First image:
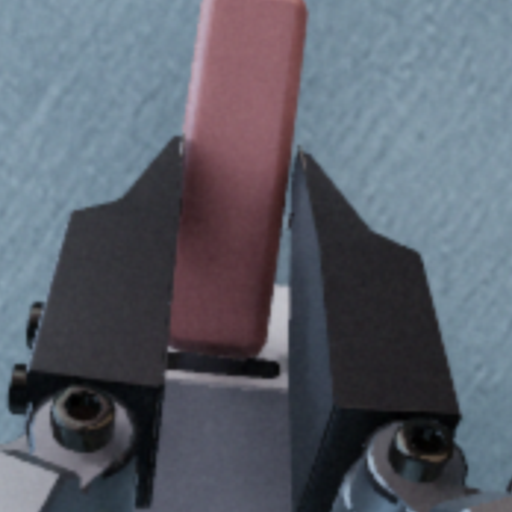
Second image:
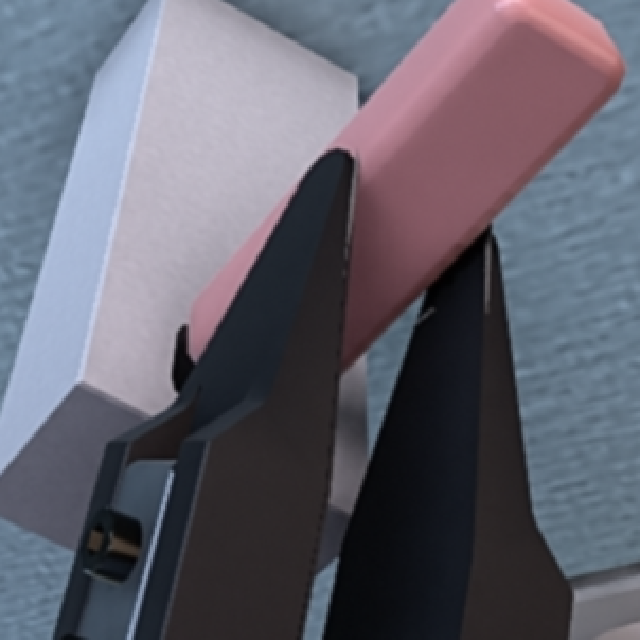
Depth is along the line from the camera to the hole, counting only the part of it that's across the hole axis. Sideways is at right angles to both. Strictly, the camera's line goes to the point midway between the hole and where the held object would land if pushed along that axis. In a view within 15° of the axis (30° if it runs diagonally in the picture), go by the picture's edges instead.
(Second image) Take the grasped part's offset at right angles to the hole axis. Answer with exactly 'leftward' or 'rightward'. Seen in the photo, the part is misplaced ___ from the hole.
leftward
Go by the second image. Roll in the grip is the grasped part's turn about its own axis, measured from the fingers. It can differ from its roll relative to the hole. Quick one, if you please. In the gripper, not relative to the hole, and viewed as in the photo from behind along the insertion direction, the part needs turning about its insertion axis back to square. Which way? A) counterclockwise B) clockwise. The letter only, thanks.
A
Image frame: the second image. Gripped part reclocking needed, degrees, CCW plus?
+5°
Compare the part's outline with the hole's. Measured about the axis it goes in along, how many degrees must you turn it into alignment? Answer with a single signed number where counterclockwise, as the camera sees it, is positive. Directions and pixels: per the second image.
-2 degrees
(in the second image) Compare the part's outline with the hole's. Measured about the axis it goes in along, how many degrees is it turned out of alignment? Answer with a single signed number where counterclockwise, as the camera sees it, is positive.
+2 degrees
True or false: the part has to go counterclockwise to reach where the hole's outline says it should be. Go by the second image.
False.
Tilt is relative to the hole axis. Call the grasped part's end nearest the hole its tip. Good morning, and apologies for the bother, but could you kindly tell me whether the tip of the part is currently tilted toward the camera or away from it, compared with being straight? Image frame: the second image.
Toward
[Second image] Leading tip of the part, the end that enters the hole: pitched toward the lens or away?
Toward the lens
